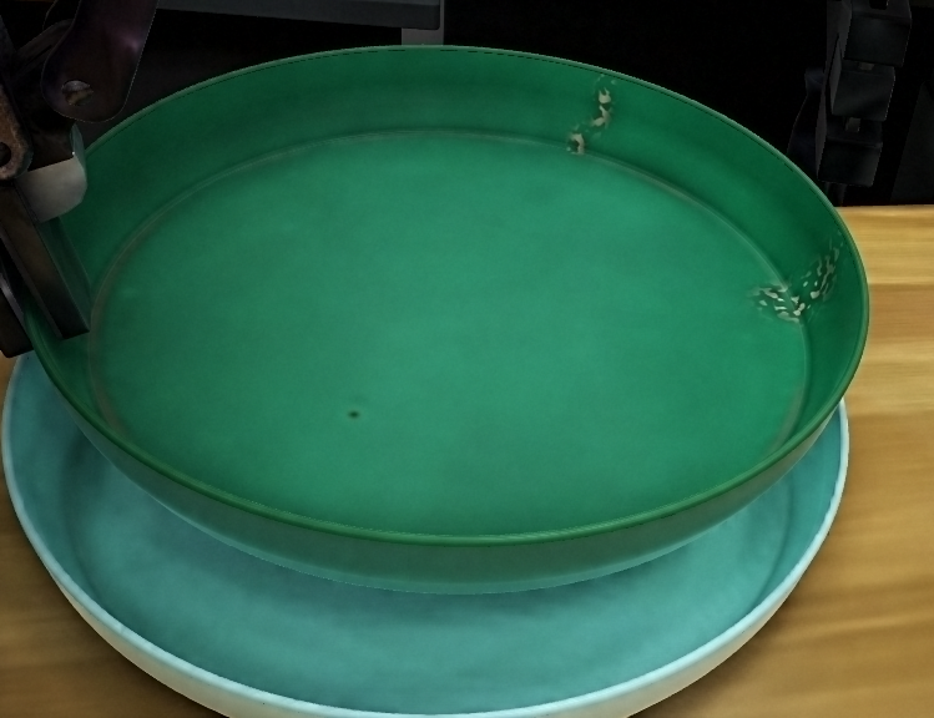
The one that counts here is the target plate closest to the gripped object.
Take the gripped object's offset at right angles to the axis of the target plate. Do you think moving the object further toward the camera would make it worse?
No
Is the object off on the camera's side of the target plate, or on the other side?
the other side
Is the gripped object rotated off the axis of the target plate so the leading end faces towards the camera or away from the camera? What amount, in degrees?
towards, 0.8°
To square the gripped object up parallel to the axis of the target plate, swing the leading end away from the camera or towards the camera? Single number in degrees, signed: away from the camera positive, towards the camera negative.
+0.8
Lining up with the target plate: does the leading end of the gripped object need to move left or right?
left
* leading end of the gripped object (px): (459,321)
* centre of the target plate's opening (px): (444,375)
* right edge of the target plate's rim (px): (834,386)
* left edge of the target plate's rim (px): (22,364)
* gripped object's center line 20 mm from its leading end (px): (461,251)
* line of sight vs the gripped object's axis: 51.8°
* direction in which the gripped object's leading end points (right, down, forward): [-0.11, 0.77, 0.63]
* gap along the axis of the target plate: 2.2 mm
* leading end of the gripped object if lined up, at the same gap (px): (444,368)
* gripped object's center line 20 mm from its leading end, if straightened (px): (461,252)
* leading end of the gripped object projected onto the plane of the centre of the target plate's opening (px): (458,328)
